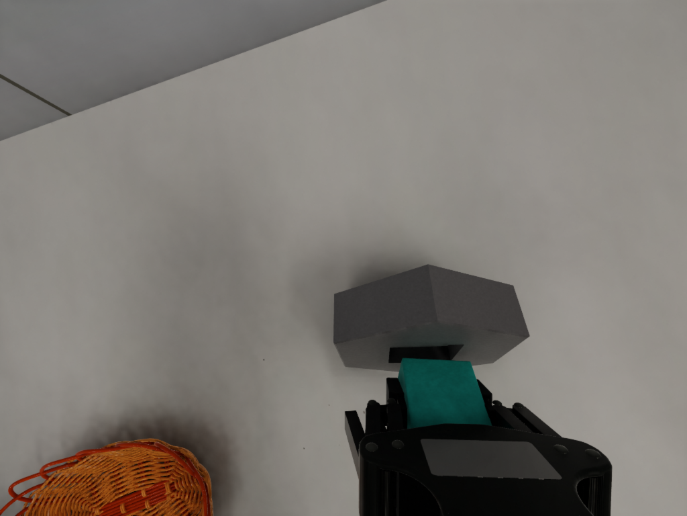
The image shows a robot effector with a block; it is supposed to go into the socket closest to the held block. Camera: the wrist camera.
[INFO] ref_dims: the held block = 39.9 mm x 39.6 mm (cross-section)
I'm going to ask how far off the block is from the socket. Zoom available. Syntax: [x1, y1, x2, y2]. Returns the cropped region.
[340, 310, 490, 460]
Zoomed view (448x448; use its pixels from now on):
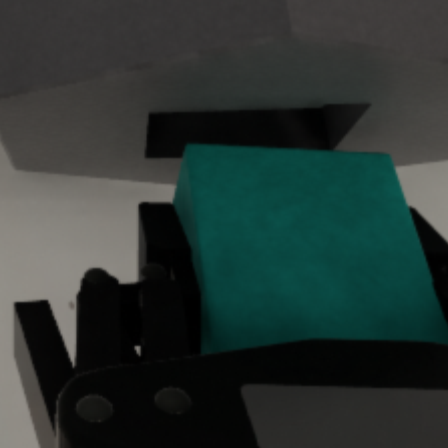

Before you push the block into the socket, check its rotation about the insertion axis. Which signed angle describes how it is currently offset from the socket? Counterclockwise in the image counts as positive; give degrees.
-7°

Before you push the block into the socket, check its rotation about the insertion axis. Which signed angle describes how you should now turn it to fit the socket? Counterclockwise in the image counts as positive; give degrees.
+7°

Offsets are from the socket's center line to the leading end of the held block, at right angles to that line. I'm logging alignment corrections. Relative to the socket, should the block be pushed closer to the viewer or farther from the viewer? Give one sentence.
It should be pushed closer to the viewer.

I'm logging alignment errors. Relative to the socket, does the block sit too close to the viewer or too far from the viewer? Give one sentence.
It sits too far from the viewer.

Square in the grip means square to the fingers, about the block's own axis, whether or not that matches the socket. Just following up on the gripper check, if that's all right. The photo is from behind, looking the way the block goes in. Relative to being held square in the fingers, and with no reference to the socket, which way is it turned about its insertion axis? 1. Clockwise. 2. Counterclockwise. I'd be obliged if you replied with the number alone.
1

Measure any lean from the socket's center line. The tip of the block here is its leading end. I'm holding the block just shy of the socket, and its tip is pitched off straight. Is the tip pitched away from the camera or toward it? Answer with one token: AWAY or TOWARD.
AWAY

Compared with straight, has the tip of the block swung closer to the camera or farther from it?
farther
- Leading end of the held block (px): [268, 203]
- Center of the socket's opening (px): [247, 133]
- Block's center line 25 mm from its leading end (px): [293, 325]
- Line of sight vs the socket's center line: 77°
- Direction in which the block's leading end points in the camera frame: [0.04, -0.60, 0.80]
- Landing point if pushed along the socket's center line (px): [259, 143]
